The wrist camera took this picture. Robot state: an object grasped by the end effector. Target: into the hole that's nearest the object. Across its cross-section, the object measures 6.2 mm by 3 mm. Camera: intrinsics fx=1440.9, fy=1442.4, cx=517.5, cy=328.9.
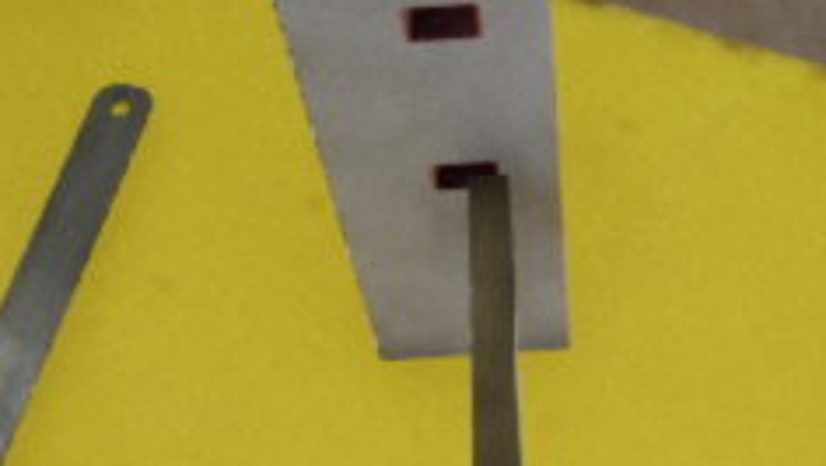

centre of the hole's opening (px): (465, 176)
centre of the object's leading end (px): (489, 180)
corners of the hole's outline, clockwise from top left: (431, 166), (495, 161), (498, 186), (436, 190)
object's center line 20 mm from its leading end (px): (492, 291)
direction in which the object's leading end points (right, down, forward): [-0.03, -0.83, 0.56]
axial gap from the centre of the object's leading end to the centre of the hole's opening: 1 mm
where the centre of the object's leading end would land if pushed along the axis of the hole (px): (489, 175)
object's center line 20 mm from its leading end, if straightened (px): (493, 297)
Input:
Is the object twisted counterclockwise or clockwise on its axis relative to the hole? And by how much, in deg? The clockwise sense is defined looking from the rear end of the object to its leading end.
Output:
Hard to tell from this view: somewhere between 24 degrees clockwise and 9 degrees counterclockwise. I'd look again from closer, or from another side.
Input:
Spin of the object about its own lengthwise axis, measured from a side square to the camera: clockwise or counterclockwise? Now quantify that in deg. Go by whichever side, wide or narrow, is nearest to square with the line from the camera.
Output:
Unclear from this view: probably between 3 degrees counterclockwise and 37 degrees counterclockwise. A closer look or another angle would help.
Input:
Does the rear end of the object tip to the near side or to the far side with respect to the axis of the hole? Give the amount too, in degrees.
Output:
5 degrees to the near side
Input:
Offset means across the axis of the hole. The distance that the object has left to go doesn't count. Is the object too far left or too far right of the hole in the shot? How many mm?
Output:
Right, 3 mm
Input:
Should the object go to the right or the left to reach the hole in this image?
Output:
The left
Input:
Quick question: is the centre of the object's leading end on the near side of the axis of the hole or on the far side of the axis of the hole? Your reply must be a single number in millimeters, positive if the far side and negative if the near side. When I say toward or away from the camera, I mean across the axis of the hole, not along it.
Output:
0
